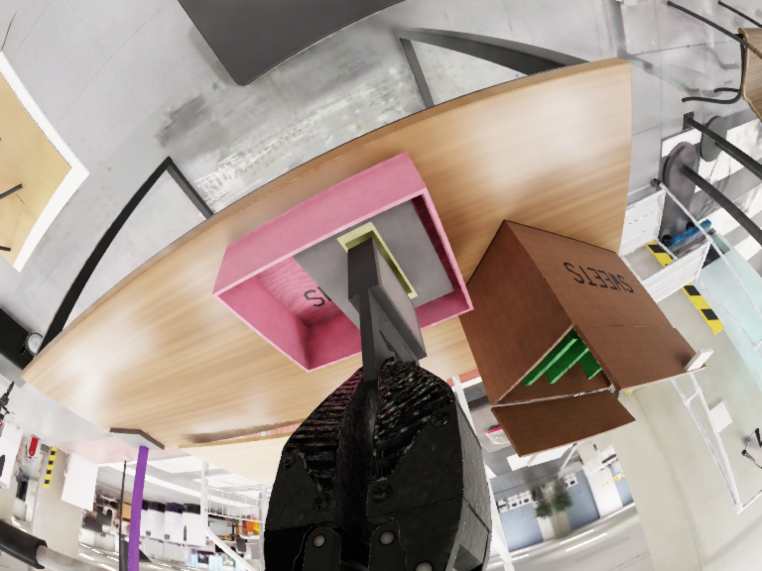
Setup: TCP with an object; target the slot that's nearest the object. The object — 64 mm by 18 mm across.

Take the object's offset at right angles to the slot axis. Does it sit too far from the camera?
Yes.
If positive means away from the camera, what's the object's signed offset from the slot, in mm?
+3 mm
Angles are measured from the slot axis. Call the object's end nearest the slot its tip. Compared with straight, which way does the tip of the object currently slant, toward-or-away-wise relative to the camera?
Away from the camera
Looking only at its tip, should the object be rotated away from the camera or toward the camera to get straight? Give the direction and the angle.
Toward the camera, 9.5°
